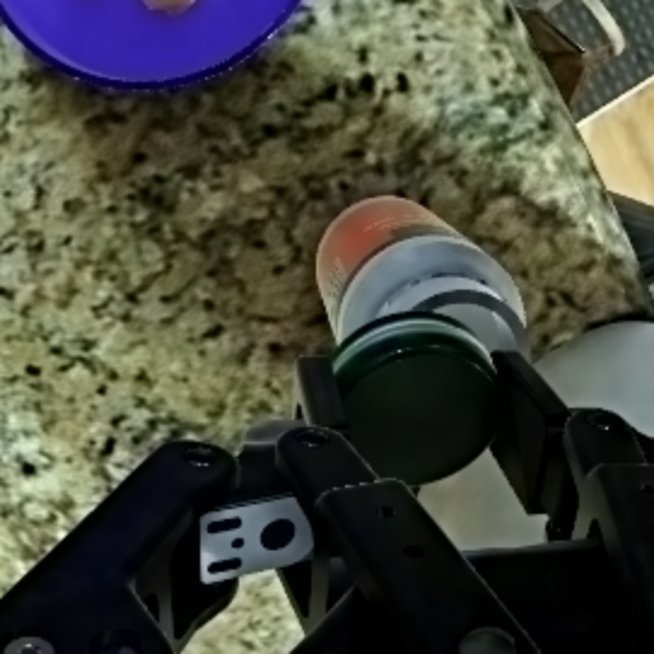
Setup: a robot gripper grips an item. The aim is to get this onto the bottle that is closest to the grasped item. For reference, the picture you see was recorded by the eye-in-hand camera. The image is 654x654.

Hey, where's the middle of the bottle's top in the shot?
[456, 366]
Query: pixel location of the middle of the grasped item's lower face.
[406, 385]
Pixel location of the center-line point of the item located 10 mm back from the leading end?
[414, 412]
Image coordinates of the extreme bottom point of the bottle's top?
[448, 437]
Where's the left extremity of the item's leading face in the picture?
[319, 385]
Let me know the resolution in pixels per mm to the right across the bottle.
4.0
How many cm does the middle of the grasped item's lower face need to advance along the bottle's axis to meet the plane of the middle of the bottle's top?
0.7 cm
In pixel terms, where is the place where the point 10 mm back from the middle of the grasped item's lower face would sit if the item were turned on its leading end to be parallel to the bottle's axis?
[415, 402]
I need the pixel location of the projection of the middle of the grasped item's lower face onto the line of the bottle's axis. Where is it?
[464, 376]
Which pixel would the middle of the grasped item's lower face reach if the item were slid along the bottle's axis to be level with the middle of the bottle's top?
[400, 373]
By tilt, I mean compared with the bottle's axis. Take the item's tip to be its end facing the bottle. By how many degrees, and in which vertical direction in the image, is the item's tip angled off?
14° up
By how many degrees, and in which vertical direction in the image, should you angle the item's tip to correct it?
14° down
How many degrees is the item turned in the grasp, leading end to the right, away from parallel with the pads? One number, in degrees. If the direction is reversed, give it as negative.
0
